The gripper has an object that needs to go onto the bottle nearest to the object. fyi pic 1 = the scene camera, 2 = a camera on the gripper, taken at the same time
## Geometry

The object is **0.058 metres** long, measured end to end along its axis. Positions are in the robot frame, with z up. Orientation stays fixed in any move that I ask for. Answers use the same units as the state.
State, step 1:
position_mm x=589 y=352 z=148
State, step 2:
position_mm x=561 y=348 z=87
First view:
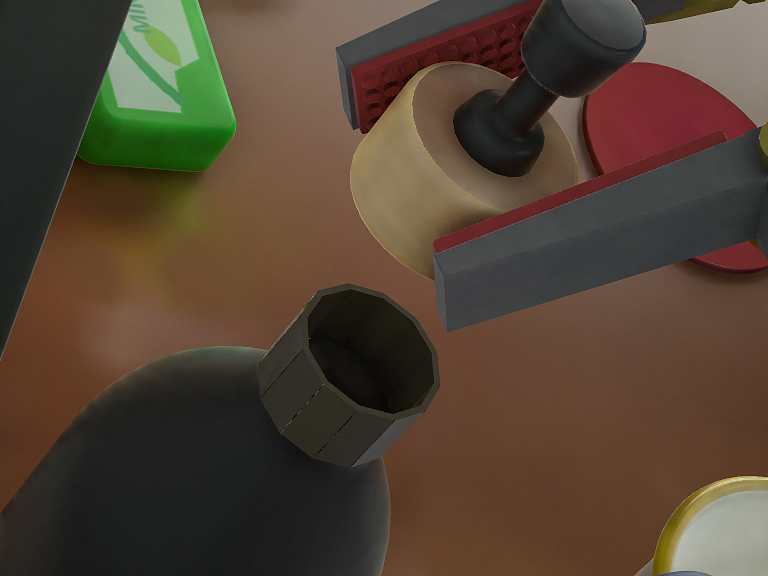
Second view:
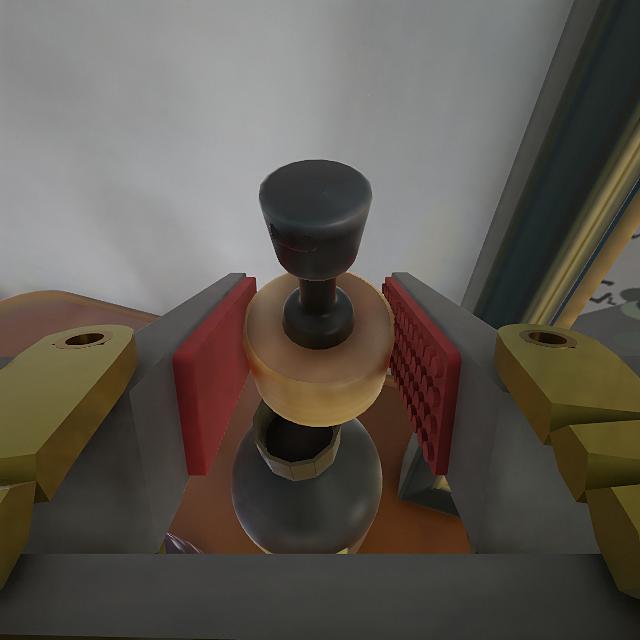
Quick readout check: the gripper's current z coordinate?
87

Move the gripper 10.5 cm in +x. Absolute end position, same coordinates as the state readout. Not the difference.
x=666 y=348 z=87
